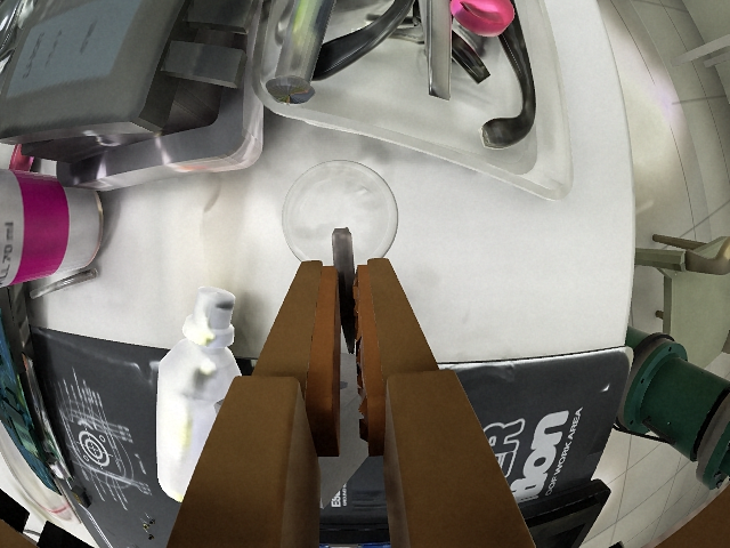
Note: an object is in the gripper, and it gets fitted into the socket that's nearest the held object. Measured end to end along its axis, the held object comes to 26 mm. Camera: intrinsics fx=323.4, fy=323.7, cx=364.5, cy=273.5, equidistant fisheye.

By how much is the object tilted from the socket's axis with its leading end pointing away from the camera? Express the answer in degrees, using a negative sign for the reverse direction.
5.5
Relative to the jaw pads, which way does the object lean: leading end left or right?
right
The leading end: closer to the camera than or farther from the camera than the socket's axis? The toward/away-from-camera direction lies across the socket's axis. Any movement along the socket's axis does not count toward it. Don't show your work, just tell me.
closer
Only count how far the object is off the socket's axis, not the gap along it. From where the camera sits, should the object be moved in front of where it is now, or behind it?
behind
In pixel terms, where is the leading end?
[351, 352]
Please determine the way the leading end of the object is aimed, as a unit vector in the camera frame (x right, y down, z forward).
[0.06, 0.97, 0.23]
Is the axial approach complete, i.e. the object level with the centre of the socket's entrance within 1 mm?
no
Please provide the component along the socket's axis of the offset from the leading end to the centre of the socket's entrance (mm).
14.7
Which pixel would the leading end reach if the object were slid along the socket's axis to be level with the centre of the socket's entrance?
[357, 410]
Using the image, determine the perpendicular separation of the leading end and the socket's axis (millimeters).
14.4
